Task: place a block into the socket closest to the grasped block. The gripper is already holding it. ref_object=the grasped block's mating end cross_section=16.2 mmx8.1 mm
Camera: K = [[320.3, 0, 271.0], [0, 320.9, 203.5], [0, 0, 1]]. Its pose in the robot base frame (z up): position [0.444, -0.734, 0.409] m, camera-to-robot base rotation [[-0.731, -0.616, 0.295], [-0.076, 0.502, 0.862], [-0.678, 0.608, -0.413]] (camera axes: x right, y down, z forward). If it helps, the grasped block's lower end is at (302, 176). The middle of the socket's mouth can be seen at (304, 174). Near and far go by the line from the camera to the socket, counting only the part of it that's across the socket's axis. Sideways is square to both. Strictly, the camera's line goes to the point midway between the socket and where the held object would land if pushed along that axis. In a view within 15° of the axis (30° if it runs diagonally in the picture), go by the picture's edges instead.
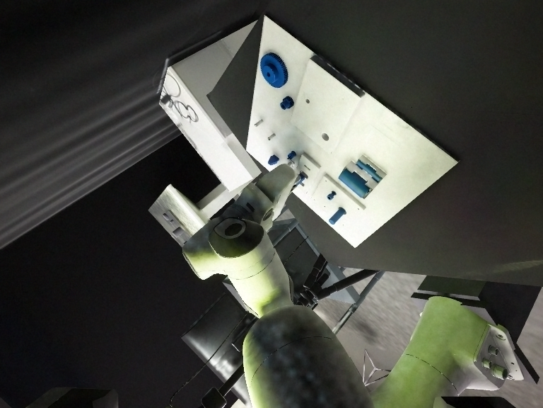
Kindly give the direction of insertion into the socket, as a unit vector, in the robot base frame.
[0.00, 0.00, -1.00]

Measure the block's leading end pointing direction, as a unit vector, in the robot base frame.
[-0.05, 0.02, -1.00]

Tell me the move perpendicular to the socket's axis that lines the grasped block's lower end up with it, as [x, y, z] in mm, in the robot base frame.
[-0.6, -0.6, 0.0]
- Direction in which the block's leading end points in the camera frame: [0.71, -0.56, 0.42]
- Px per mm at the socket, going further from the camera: 0.2

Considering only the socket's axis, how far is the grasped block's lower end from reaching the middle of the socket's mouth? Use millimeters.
Can't tell exactly at this size: roughly 0 to 16 mm. A closer look would settle it.
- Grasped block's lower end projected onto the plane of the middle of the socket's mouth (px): (303, 174)
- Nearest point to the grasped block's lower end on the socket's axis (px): (302, 176)
